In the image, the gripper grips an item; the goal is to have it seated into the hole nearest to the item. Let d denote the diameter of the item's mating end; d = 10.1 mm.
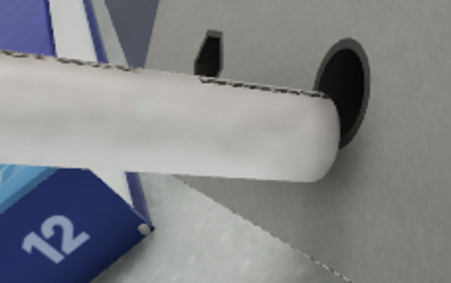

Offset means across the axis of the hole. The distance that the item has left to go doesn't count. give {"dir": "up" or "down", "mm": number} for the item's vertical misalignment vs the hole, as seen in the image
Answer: {"dir": "down", "mm": 5.3}
